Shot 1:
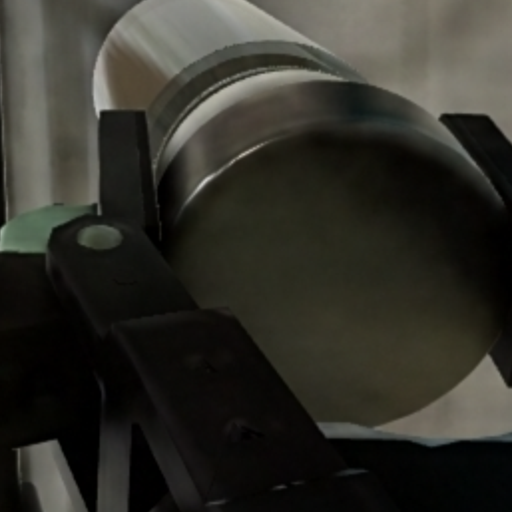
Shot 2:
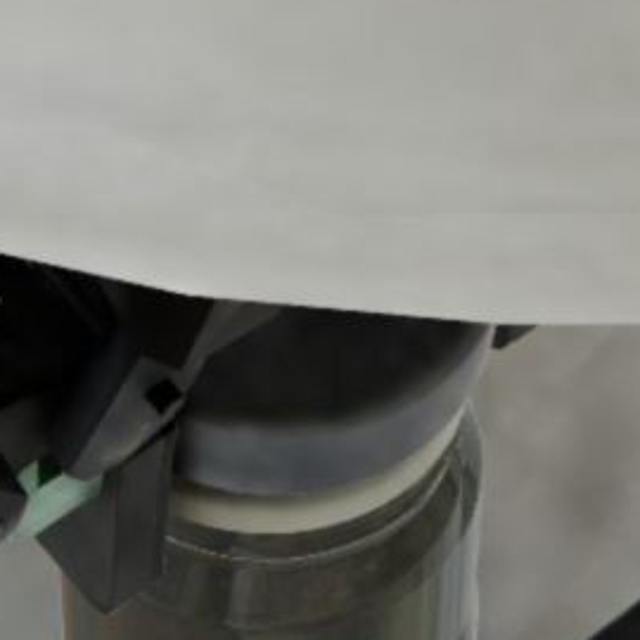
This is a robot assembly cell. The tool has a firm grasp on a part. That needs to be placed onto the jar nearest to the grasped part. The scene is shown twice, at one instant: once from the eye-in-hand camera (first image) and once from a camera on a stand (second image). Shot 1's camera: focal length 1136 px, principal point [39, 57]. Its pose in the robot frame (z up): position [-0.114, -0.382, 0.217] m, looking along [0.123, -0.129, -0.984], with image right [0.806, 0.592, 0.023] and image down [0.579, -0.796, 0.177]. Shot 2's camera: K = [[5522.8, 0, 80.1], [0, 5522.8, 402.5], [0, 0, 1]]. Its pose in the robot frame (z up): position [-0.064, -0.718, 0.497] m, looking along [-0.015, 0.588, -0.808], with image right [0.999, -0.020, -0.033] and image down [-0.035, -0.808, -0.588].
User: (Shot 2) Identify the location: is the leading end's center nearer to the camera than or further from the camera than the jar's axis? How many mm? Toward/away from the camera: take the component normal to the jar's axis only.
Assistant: 0.3 mm further

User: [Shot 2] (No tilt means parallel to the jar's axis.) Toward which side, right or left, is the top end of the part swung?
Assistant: right

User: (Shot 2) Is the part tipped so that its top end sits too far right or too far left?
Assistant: right

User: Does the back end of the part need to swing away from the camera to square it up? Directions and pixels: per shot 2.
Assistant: Yes

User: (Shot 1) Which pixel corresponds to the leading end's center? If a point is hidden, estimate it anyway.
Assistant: [312, 231]

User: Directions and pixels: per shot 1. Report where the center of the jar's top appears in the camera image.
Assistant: [297, 217]

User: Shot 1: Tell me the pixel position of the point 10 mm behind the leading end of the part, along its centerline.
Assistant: [329, 271]

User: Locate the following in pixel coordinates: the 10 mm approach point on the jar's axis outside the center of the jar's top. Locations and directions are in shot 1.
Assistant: [317, 242]

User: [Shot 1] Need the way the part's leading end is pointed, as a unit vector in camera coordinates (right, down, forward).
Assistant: [0.02, -0.35, 0.94]

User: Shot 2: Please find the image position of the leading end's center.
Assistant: [269, 293]

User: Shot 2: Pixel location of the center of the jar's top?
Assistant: [267, 335]

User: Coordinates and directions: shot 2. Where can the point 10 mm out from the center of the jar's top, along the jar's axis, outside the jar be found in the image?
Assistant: [267, 272]

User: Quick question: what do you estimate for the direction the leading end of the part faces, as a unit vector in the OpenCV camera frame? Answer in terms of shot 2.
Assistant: [-0.04, 0.45, 0.89]

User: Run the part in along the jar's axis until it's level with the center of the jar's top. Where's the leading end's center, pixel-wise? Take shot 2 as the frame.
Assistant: [269, 332]

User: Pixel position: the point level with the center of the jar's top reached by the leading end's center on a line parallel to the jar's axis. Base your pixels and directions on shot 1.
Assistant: [300, 216]

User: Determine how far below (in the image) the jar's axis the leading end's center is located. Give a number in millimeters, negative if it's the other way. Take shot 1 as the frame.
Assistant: -0.1
